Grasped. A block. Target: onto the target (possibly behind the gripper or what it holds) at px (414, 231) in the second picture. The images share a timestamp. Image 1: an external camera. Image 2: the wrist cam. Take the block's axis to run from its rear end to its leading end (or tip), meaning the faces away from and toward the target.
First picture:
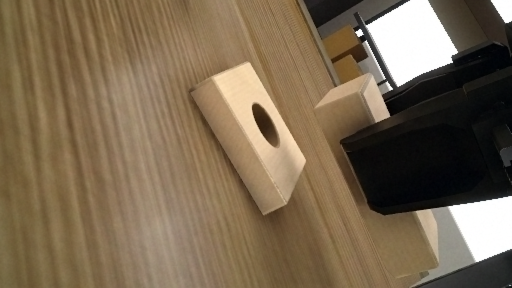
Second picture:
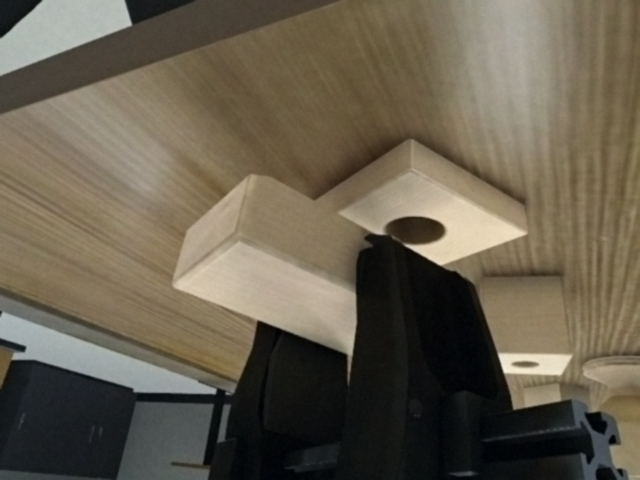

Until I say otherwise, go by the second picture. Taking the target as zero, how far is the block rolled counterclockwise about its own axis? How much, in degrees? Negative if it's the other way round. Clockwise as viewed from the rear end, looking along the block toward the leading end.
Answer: -1
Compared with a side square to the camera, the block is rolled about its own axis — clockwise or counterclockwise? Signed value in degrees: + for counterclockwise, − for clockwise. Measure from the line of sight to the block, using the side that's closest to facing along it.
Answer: -34
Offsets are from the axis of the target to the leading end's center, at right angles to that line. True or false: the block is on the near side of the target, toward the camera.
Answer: True
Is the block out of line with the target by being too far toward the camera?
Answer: Yes
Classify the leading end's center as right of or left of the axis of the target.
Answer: left
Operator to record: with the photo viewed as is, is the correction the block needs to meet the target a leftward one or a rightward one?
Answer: Rightward
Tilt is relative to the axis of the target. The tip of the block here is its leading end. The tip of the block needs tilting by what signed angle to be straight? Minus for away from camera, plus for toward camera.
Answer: +6°
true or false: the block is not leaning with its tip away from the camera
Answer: false
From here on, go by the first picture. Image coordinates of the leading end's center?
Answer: [357, 181]
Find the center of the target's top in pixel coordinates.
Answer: [266, 124]
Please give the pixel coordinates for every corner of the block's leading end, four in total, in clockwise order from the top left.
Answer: [327, 90], [395, 236], [391, 282], [309, 110]
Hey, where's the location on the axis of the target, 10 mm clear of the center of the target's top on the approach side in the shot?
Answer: [290, 111]
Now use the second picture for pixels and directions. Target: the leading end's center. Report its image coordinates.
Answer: [329, 253]
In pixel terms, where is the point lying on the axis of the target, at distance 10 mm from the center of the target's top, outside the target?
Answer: [414, 263]
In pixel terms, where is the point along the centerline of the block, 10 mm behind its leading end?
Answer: [325, 291]
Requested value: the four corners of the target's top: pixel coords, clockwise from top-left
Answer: [306, 229], [409, 167], [531, 234], [418, 275]
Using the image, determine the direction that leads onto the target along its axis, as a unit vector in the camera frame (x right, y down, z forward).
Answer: [0.10, -0.89, 0.44]
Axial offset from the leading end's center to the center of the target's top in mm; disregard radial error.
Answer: 19.0 mm
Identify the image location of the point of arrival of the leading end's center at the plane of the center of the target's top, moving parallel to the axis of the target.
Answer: [336, 186]
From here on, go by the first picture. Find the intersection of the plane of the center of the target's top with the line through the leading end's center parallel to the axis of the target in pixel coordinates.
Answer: [308, 203]
